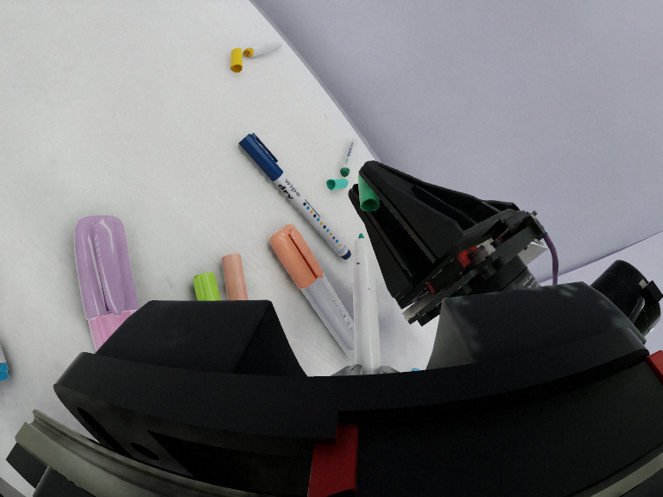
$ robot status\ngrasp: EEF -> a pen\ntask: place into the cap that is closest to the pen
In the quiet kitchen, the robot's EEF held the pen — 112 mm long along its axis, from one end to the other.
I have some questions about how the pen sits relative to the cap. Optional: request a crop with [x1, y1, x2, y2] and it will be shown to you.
[320, 190, 430, 300]
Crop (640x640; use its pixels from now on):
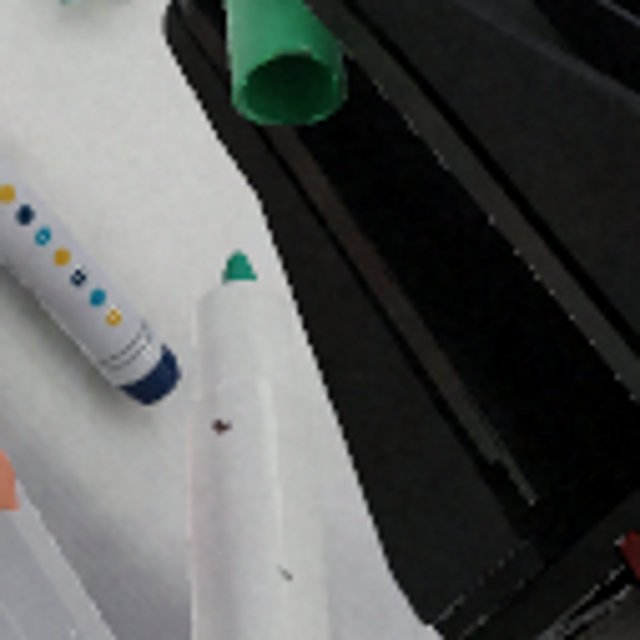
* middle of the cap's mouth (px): (290, 90)
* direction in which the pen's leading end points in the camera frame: [0.00, -0.84, 0.54]
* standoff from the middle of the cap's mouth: 21 mm
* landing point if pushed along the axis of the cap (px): (226, 107)
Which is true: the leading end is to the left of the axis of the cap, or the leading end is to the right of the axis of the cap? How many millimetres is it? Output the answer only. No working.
left, 7 mm
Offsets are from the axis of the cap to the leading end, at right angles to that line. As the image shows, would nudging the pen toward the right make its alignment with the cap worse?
No
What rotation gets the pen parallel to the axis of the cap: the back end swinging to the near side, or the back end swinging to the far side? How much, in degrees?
near side, 6 degrees
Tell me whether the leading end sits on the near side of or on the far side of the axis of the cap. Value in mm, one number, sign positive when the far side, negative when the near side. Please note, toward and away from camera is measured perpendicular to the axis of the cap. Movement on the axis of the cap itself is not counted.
2
